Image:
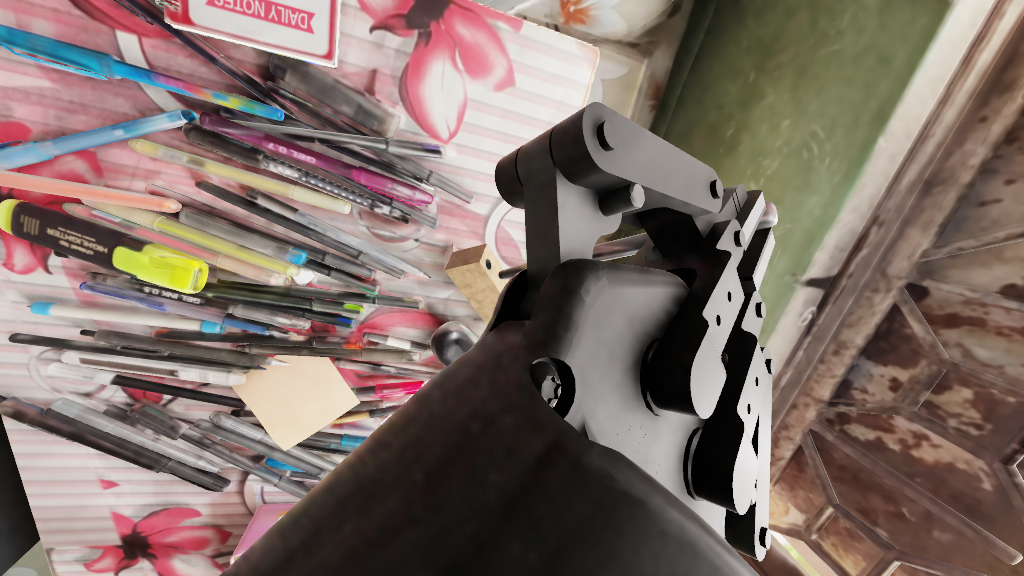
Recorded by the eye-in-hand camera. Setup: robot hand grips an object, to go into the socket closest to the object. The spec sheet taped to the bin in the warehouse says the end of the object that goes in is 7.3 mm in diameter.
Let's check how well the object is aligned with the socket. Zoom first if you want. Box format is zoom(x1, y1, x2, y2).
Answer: zoom(450, 220, 550, 320)
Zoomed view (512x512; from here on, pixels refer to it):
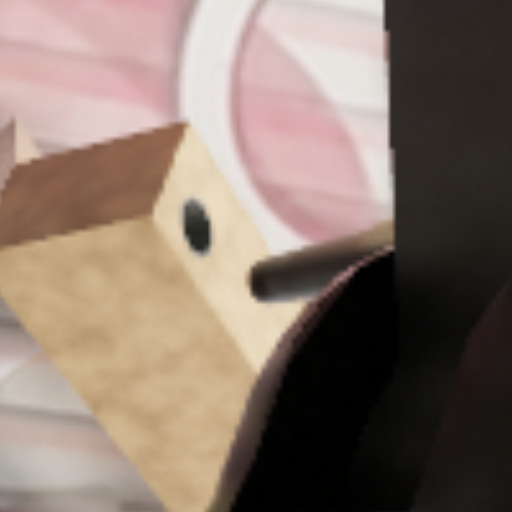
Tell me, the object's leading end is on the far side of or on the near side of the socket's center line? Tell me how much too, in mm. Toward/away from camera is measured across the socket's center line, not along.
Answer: Near side, 5.4 mm
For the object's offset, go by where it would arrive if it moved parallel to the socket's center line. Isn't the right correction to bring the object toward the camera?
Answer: No
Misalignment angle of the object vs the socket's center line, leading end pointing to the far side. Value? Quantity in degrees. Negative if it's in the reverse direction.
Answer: +20
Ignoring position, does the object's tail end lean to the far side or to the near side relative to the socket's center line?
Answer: Near side
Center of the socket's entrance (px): [197, 227]
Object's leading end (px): [260, 283]
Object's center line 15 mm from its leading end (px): [334, 266]
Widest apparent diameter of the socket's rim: 55 px
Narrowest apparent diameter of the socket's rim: 27 px
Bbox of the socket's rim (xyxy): [182, 200, 211, 253]
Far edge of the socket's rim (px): [210, 224]
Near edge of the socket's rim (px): [183, 229]
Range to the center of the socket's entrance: 24.5 cm
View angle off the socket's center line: 60 degrees
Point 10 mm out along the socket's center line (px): [256, 213]
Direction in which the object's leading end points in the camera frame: [-0.68, 0.12, 0.72]
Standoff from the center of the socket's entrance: 11.1 mm
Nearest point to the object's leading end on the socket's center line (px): [263, 212]
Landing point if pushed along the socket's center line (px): [192, 296]
